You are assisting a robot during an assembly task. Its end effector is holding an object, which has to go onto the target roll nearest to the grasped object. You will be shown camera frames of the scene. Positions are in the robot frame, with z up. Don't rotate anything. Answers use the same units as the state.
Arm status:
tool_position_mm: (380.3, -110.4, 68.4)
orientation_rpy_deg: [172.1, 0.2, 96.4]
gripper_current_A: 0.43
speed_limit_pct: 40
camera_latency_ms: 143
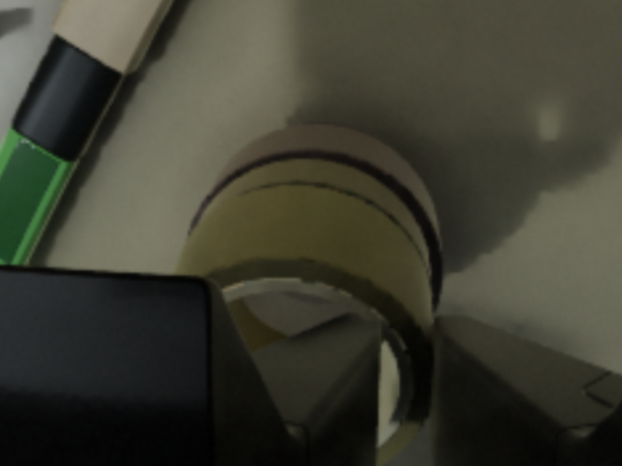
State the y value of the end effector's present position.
-110.4 mm
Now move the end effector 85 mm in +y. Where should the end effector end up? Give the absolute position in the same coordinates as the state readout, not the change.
(380.3, -25.4, 68.4)
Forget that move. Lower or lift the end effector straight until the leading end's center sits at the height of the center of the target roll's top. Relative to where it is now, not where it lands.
(0.0, 0.0, -14.5)
